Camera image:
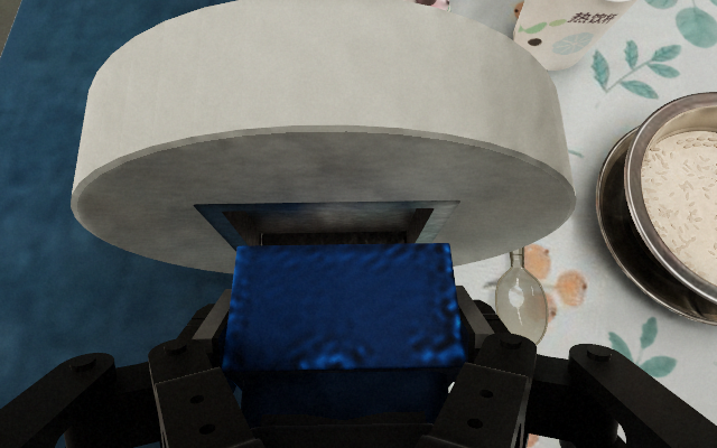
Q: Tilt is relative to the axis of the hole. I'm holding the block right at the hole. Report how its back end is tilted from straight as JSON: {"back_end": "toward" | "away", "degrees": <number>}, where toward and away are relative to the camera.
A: {"back_end": "toward", "degrees": 14}

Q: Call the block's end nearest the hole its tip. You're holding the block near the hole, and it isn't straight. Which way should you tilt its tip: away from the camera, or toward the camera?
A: toward

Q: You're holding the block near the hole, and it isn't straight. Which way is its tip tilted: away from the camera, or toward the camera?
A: away

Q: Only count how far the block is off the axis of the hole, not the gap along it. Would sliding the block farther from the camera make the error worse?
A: No

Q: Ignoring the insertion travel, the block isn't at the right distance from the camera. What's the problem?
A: It's too close to the camera.

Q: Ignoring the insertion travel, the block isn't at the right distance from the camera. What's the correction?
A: Move it farther from the camera.

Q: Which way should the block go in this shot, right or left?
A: It should go left.

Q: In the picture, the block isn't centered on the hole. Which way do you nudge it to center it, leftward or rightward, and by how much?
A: Leftward, 4.7 mm
